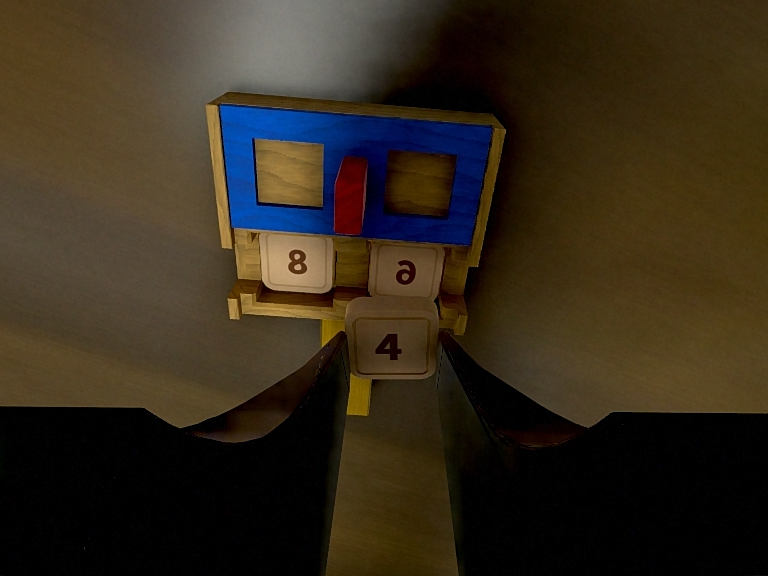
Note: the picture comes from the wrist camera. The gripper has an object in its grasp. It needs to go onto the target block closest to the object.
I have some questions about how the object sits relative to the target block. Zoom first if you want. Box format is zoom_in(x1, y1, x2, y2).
zoom_in(270, 180, 480, 390)
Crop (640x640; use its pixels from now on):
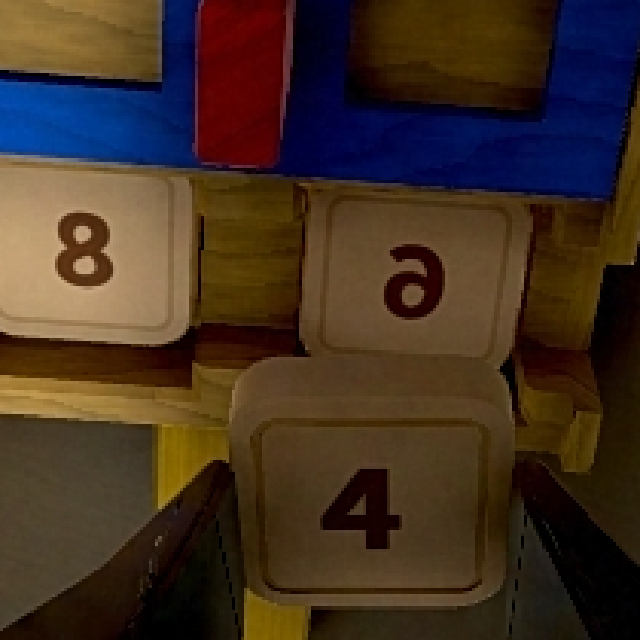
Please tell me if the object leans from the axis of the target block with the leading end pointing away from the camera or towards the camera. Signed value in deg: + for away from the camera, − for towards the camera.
-3
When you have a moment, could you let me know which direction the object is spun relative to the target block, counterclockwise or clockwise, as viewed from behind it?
Counterclockwise
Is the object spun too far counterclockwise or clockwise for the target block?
Counterclockwise
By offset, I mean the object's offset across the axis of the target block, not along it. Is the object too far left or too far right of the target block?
left
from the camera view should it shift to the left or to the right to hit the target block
to the right
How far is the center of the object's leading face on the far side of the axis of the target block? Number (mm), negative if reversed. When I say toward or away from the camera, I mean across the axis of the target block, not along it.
+0.1
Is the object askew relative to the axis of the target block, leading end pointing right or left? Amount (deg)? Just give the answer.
0 degrees
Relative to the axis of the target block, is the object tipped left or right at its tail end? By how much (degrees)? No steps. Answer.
0 degrees
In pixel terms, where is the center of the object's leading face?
(371, 462)
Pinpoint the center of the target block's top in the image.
(413, 281)
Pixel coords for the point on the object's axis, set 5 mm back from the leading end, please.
(371, 493)
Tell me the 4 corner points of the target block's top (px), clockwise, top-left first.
(307, 171), (540, 188), (509, 382), (295, 367)
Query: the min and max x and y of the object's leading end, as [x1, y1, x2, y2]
[228, 351, 512, 561]
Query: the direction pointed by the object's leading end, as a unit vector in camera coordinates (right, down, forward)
[0.02, -0.56, 0.83]
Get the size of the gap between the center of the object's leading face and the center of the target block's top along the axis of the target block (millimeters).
37.5 mm
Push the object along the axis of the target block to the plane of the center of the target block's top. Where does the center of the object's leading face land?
(372, 283)
